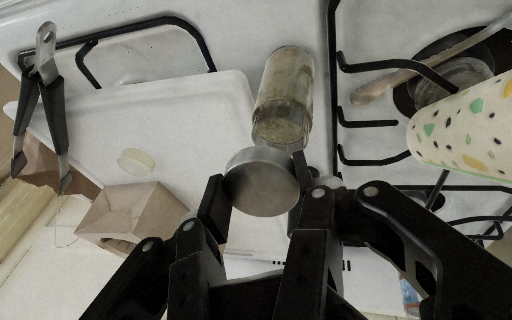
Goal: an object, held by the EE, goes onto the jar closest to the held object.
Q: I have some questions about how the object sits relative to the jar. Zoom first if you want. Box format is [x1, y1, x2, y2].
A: [190, 100, 320, 230]
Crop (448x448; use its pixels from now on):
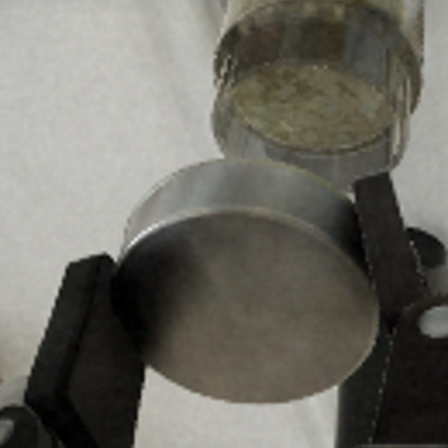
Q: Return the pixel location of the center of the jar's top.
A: (307, 134)
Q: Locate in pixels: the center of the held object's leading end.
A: (250, 262)
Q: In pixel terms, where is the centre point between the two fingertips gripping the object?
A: (243, 251)
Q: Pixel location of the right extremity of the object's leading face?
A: (379, 283)
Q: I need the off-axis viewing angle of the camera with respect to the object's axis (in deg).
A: 41 deg
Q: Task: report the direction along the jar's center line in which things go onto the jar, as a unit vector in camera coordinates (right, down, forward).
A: [0.16, -0.77, 0.62]
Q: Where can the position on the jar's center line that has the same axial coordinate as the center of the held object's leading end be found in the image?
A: (289, 259)
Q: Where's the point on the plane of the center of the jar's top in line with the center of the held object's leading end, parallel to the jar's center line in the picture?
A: (273, 139)
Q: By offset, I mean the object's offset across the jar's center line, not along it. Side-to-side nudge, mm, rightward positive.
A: 6.6 mm
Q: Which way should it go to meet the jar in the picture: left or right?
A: Right
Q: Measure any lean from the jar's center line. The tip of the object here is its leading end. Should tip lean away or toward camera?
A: toward
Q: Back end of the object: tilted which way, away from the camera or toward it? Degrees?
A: Toward the camera, 14°
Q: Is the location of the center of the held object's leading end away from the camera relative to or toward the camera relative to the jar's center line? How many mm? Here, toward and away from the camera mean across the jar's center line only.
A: away, 2.9 mm
